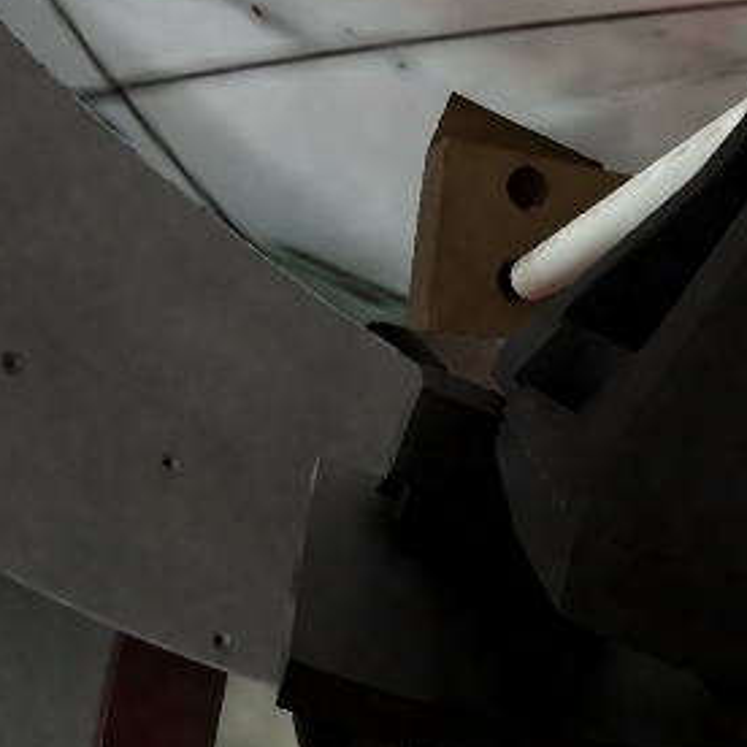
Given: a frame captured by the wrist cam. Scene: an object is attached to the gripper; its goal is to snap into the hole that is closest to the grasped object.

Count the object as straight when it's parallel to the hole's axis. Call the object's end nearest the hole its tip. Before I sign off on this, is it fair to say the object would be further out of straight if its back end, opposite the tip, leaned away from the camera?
No

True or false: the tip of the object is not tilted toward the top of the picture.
True
